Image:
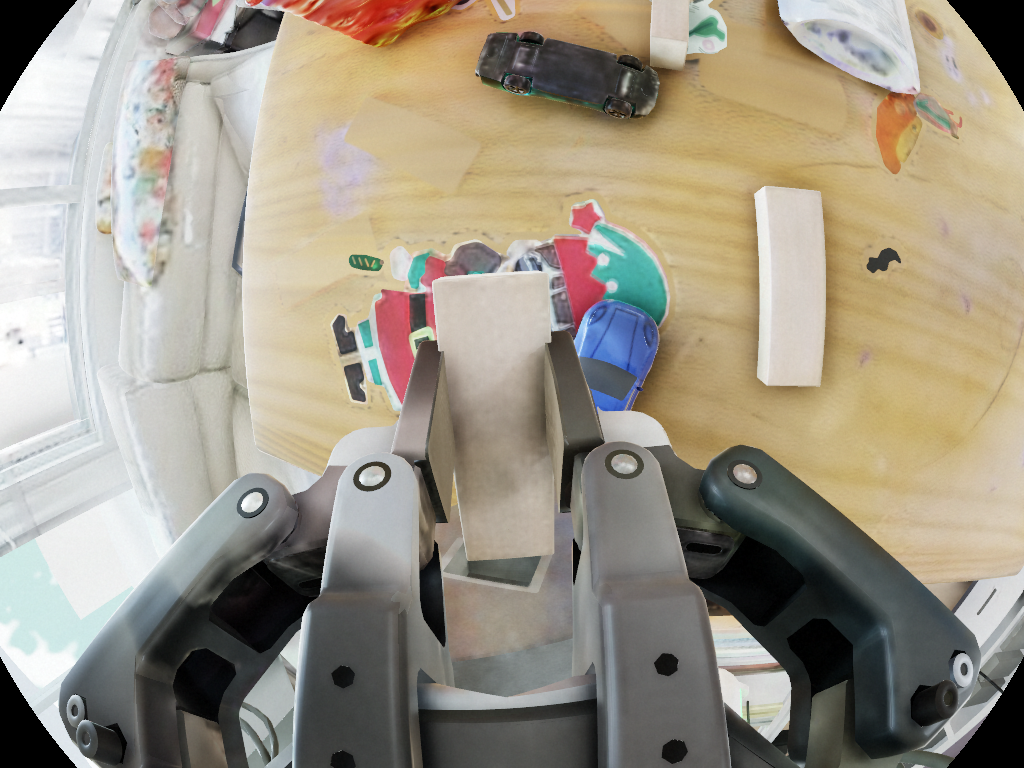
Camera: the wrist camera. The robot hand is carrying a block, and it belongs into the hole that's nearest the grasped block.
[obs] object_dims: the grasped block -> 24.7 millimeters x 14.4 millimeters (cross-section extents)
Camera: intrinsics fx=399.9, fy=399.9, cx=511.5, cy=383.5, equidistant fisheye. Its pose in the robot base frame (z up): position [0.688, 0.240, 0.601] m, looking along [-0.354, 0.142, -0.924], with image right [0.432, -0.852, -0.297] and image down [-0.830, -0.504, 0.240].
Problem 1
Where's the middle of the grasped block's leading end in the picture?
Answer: (509, 542)
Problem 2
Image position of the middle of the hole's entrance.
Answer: (493, 563)
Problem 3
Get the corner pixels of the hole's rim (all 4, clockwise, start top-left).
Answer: (464, 541), (543, 552), (528, 587), (442, 571)
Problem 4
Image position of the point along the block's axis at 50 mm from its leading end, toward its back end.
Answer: (497, 381)
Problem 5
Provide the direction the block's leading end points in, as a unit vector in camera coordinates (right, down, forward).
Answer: [0.05, 0.95, 0.32]
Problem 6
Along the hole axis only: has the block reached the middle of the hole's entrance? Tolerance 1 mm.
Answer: No
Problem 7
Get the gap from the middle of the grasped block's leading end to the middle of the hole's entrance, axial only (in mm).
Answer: 8.6 mm
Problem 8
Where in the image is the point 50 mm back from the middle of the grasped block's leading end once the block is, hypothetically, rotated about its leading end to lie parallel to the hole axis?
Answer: (496, 377)
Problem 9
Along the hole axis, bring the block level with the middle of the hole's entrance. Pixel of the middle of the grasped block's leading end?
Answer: (511, 564)
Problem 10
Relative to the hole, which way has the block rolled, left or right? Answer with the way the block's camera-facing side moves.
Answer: Right
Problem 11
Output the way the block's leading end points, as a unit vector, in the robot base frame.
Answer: [-0.87, -0.48, -0.08]
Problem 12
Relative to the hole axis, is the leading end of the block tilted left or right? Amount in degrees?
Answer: 0°
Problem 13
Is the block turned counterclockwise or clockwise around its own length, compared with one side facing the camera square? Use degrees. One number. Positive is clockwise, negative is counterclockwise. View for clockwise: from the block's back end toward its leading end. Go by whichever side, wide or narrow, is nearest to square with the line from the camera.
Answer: 0
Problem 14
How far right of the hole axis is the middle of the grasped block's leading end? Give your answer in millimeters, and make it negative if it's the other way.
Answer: 5.4
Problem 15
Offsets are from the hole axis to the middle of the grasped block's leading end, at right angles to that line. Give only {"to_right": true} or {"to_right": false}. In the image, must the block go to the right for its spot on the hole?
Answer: {"to_right": false}
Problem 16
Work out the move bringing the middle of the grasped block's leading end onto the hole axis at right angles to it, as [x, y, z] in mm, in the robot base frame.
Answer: [-2.9, 4.9, 0.4]
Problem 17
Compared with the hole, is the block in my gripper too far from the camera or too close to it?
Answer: It's too close to the camera.
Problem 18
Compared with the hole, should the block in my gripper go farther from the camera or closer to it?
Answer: It should go farther from the camera.
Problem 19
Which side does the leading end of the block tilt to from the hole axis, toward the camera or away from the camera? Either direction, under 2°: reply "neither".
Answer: Away
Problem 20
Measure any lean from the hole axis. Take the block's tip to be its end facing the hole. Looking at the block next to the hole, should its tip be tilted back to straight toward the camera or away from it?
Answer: Its tip should be tilted back toward the camera.
